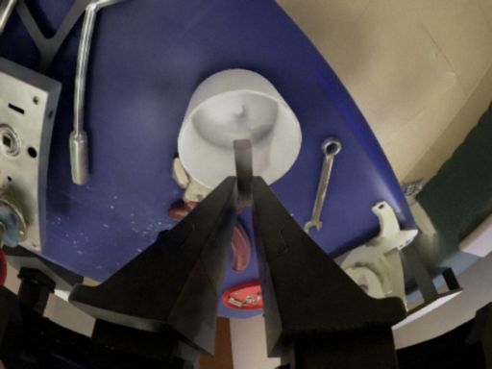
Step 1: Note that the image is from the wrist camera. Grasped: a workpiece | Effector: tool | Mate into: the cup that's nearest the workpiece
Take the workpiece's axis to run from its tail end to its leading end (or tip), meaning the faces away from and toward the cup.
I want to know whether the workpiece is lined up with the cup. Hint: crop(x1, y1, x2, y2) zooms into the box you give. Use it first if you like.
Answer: crop(110, 0, 360, 250)
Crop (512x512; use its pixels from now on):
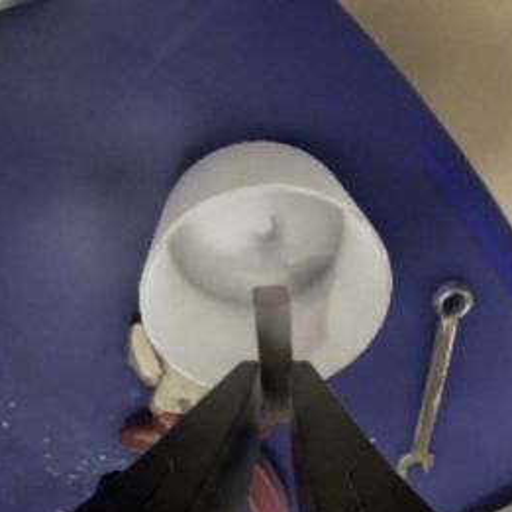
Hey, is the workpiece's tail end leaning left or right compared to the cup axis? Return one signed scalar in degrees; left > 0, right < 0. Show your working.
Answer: Leading end at [273, 349]
10 mm back along its center line: [278, 380]
If it were straight, that would be at [277, 381]
The difference has a component of 0.5 px right
At about 4.96 px/mm, that's 0.5 / 4.96 = 0.1 mm
Its tail end leans asin(0.1 / 10) = 1° that way, so its leading end points left
=> -1
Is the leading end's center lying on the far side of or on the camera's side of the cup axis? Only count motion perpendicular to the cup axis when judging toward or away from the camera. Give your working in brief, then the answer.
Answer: Leading end at [273, 349], cup at [267, 305]
Gap along the axis ≈ 24.1 mm
Pushed straight in, it lands at [264, 288]
Its miss has a component of 17.2 px towards the camera
Scale that way ≈ 3.2 px/mm
Offset = 17.2 / 3.2 = 5.4 mm
=> camera's side
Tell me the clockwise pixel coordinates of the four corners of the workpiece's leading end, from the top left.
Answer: [251, 286], [286, 282], [291, 401], [262, 404]
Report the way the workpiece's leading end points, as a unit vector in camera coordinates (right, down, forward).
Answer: [-0.11, -0.67, 0.73]
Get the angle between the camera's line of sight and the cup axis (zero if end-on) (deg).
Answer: 35°
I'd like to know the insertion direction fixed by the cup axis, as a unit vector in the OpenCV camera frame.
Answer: [-0.10, -0.69, 0.72]
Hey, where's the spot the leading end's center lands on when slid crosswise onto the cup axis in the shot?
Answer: [276, 367]
